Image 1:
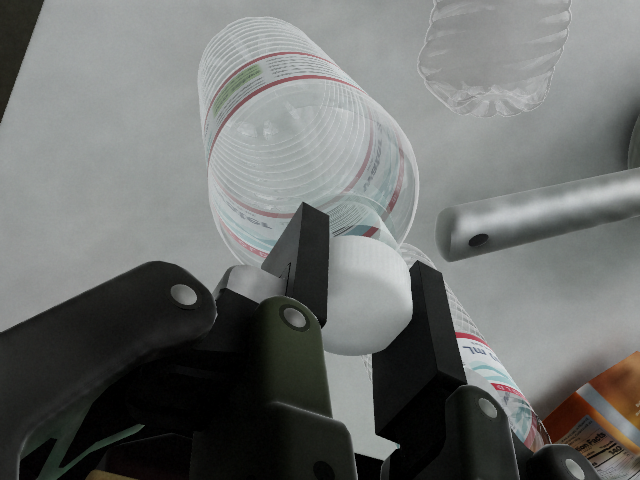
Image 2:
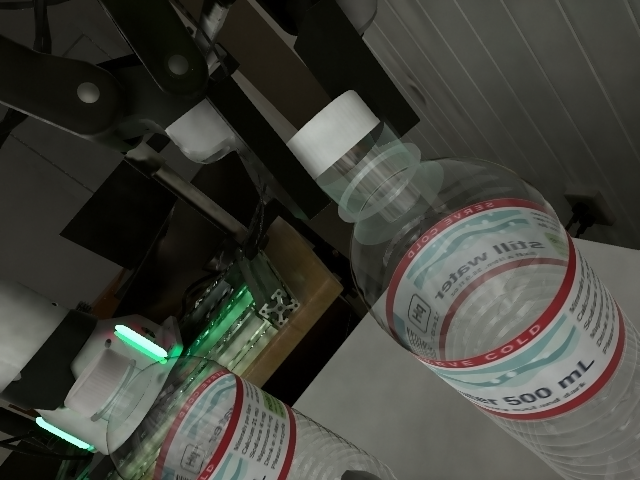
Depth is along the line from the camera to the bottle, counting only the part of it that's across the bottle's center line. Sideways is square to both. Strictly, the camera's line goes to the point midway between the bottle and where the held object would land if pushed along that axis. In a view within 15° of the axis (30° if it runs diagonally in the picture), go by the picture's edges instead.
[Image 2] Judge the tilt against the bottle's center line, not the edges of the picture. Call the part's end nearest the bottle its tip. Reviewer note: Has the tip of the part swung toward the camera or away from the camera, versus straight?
The tip has swung 15° toward the camera.

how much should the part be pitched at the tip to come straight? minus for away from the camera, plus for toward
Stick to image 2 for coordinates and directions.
-15°

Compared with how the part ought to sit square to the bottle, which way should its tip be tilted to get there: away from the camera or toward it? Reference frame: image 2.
Away from the camera

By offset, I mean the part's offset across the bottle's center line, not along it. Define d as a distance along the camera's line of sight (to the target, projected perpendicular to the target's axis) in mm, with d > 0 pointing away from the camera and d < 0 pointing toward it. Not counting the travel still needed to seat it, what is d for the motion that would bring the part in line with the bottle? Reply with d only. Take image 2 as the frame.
-2.5

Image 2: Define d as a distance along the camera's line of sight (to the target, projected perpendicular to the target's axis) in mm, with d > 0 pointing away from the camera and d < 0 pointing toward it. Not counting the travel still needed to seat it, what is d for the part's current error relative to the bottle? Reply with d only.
2.5

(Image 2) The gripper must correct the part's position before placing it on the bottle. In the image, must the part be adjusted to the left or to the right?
To the right

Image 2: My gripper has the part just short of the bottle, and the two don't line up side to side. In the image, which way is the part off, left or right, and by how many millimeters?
Left, 2.2 mm

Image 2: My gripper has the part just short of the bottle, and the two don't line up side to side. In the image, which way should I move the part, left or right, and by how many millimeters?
Right, 2.2 mm
